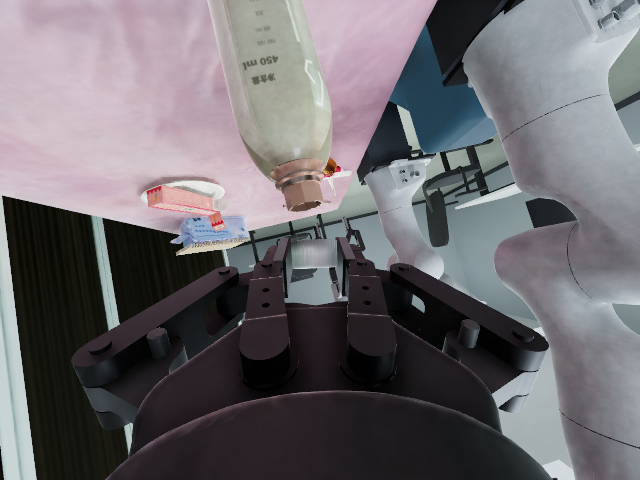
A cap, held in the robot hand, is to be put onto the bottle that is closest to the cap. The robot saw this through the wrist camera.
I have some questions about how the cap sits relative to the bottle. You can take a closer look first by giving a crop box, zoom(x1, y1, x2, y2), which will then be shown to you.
zoom(260, 170, 380, 290)
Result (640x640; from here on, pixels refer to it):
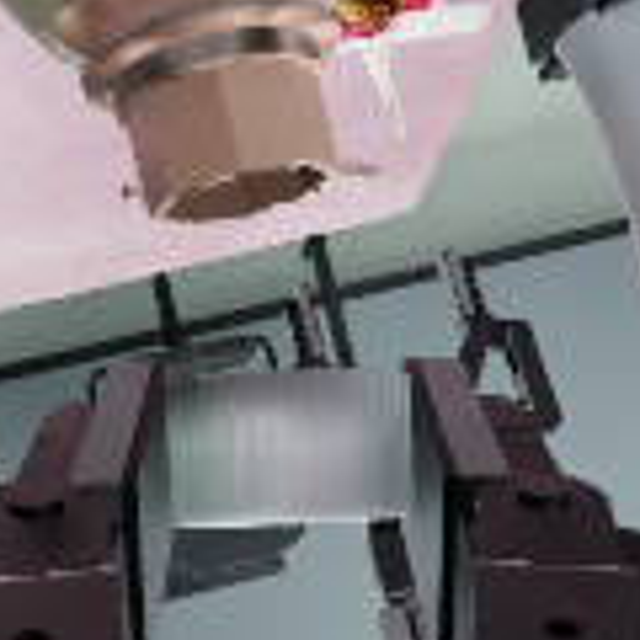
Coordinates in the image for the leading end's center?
(288, 381)
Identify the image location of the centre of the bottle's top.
(246, 195)
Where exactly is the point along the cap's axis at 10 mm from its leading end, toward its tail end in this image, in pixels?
(292, 466)
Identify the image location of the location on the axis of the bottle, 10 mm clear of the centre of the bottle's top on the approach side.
(266, 276)
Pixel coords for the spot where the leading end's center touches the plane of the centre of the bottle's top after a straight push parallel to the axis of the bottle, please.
(243, 197)
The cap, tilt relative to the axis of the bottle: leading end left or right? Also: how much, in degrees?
12° right
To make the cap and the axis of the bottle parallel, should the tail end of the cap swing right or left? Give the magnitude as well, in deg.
12° right
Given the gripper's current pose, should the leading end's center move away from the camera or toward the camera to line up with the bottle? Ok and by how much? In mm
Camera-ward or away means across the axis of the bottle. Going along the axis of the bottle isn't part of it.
Hard to tell from this view: probably between 9.0 mm toward and 2.0 mm away. A closer look or another angle would help.
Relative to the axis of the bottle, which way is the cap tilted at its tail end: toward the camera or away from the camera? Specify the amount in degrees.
0°
